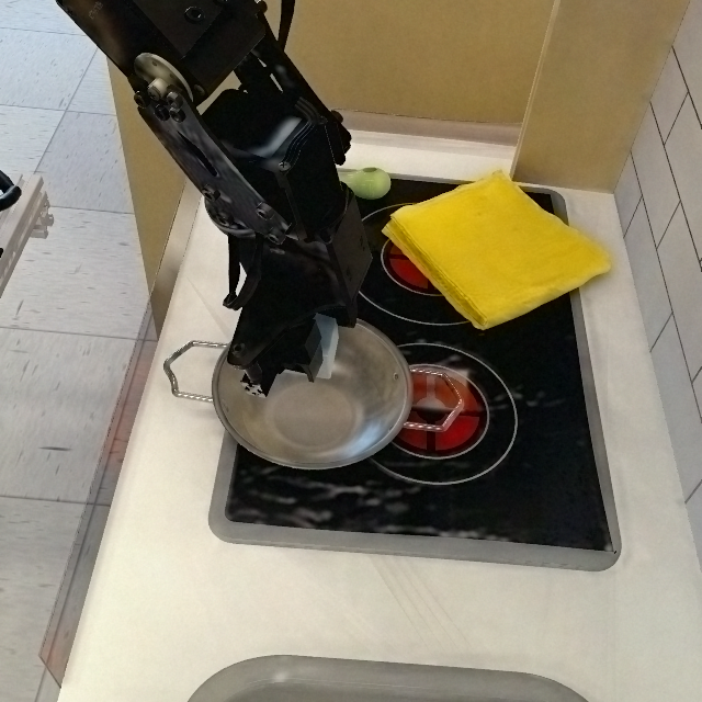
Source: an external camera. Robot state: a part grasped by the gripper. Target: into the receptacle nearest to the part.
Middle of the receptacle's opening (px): (313, 382)
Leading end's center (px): (309, 354)
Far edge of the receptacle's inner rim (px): (316, 313)
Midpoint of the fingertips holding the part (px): (318, 347)
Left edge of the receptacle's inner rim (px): (219, 378)
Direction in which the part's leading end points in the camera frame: [0.01, 0.49, 0.87]
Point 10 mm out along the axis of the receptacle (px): (313, 369)
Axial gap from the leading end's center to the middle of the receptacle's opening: 4.8 mm
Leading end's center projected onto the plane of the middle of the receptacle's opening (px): (309, 360)

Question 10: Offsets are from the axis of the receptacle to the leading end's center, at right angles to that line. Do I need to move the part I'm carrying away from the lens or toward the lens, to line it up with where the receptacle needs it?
I need to move it toward the lens.

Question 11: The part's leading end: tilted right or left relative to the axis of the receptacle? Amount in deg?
Right, 4°

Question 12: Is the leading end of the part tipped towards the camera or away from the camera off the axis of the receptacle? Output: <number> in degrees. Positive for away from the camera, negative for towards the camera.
11

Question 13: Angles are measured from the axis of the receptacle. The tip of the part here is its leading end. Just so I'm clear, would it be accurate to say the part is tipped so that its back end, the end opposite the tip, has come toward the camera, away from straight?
Yes

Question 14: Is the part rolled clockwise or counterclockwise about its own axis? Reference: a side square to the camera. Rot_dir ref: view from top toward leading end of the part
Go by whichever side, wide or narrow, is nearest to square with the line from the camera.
Clockwise

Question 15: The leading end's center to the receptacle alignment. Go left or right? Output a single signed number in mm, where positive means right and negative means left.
2.3
